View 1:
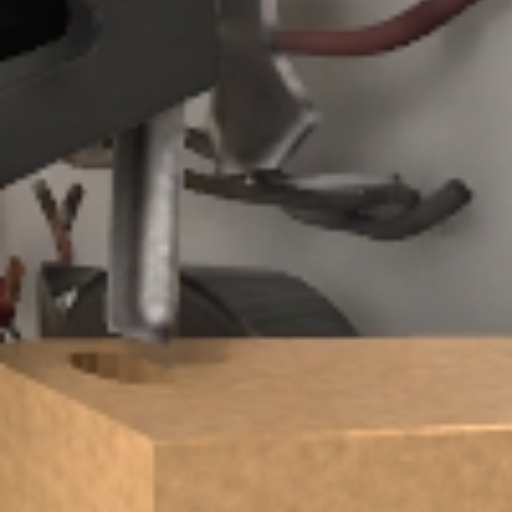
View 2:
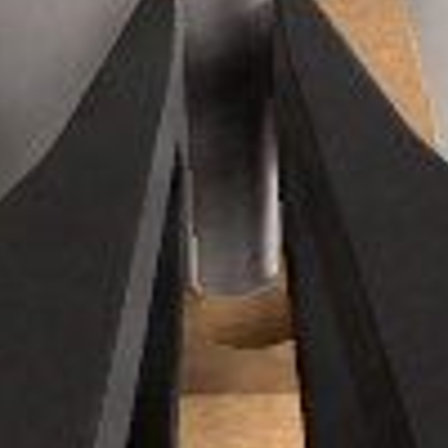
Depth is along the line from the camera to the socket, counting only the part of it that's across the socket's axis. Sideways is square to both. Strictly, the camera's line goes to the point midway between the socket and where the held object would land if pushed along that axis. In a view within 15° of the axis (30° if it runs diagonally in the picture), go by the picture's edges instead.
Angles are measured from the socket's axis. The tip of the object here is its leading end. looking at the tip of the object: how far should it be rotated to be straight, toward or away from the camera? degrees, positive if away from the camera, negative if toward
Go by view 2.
+3°

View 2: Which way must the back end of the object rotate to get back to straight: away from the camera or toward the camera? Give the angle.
Toward the camera, 3°

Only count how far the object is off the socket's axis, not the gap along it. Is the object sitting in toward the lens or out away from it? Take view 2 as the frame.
out

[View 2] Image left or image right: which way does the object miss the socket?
Image left
